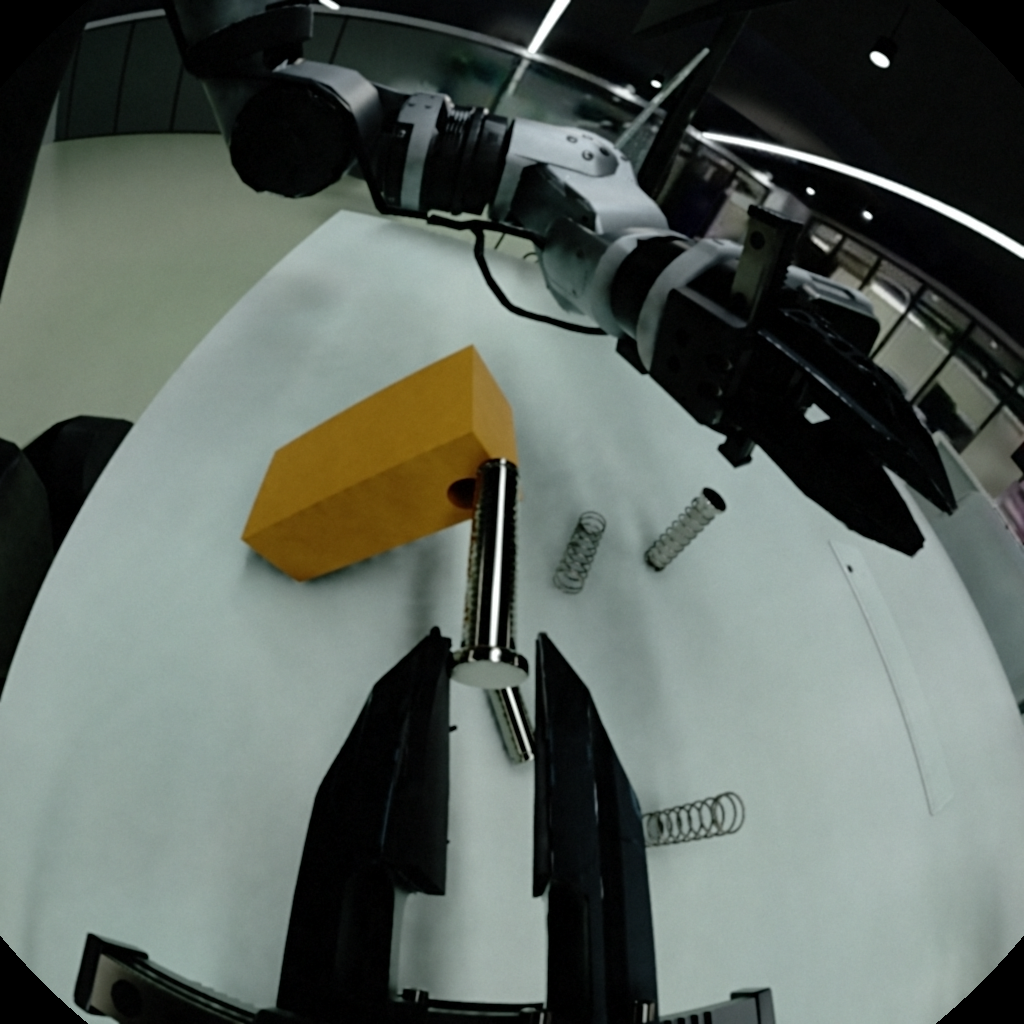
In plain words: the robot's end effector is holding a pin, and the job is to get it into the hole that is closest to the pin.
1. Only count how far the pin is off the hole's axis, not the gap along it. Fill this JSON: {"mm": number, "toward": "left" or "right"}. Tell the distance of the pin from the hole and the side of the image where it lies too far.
{"mm": 8.7, "toward": "right"}
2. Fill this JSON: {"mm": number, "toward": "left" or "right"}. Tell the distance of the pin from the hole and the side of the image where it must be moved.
{"mm": 8.7, "toward": "left"}
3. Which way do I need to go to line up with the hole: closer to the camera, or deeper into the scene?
Deeper into the scene.
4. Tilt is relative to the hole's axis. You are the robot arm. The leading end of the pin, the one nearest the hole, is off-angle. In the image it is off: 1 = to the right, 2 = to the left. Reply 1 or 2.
1
